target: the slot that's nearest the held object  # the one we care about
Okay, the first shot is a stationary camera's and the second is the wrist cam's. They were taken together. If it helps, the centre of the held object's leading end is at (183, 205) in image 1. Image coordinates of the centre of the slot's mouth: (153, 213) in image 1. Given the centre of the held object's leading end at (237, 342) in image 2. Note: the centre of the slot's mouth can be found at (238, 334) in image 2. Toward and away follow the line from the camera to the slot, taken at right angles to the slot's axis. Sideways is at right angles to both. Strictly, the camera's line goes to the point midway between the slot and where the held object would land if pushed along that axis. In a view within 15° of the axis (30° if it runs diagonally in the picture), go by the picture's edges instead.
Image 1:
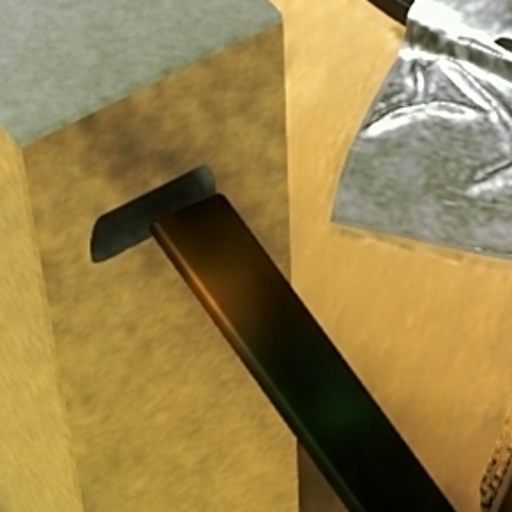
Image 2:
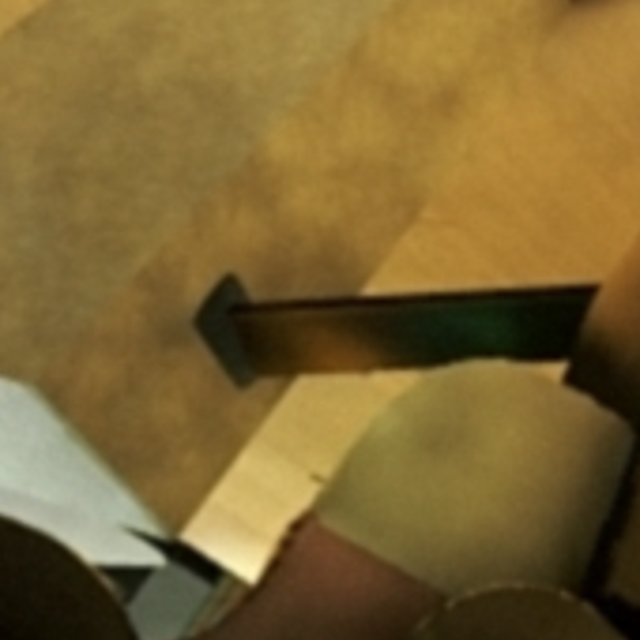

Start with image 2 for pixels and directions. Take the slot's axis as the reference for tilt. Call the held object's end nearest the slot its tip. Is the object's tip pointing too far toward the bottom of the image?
Yes
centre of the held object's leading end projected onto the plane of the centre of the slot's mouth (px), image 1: (170, 191)
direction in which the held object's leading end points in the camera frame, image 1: [-0.58, -0.78, 0.22]
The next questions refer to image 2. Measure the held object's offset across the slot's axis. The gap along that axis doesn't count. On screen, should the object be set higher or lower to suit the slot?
higher
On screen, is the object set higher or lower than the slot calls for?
lower
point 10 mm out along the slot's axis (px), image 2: (336, 361)
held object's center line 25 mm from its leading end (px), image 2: (526, 328)
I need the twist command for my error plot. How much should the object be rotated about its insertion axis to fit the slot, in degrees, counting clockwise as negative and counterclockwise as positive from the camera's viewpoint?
13°
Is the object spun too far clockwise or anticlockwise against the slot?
clockwise
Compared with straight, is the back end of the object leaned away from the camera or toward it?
Away from the camera
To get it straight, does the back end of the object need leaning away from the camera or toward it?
Toward the camera
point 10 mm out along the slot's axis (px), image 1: (218, 288)
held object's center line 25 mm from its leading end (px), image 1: (359, 443)
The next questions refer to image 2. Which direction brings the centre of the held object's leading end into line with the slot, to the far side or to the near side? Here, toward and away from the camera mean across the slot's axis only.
far side
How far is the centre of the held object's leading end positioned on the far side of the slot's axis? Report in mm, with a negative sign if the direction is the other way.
-2
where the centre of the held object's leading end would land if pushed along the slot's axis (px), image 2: (218, 337)
